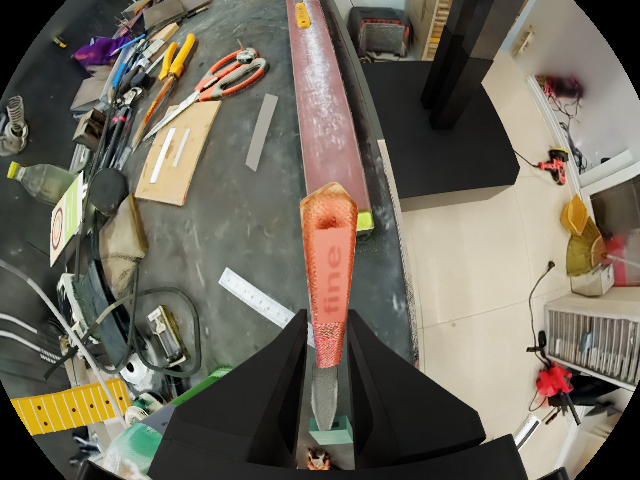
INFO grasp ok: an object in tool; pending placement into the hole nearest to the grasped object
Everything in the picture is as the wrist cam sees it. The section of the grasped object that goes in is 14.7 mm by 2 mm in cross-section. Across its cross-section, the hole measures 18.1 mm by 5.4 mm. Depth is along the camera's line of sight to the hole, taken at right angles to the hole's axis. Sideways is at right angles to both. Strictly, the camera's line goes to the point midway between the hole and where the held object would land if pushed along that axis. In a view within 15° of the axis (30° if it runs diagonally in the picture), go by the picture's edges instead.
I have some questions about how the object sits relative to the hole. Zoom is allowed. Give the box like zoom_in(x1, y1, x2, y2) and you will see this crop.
zoom_in(270, 370, 370, 470)
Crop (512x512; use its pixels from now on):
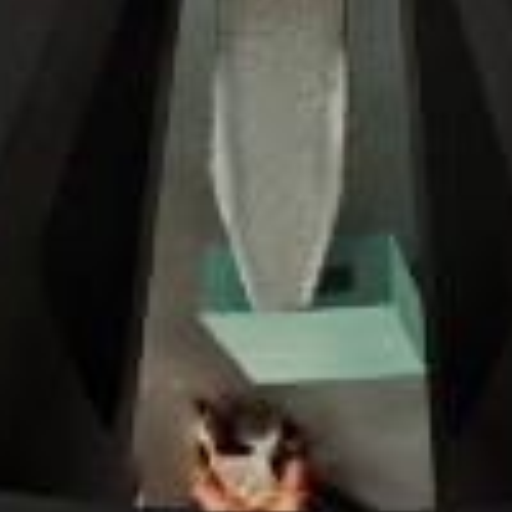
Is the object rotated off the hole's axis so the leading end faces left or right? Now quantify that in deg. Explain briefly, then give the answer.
Leading end at (281, 307)
50 mm back along its center line: (284, 168)
If it were straight, that would be at (195, 175)
The difference has a component of 79.3 px right
At about 7.64 px/mm, that's 79.3 / 7.64 = 10.4 mm
Its rear end leans asin(10.4 / 50) = 12° that way, so its leading end points left
Final answer: Left, 12°
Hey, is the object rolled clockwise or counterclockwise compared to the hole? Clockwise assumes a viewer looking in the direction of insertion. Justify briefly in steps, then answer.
Across its leading end, its midline runs from (252, 311) to (309, 302)
Matched to the hole, that would run from (251, 306) to (310, 307)
So it's rolled about 12° counterclockwise
Final answer: Counterclockwise
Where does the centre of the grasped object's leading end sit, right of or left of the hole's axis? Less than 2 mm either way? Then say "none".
Left
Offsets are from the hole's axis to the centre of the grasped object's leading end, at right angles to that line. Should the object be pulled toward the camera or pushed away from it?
pushed
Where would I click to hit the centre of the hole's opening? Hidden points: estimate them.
(300, 282)
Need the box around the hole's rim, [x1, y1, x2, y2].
[246, 265, 355, 298]
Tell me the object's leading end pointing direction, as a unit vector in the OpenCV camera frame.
[0.01, 0.93, 0.38]
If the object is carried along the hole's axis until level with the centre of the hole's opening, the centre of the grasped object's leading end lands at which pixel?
(286, 315)
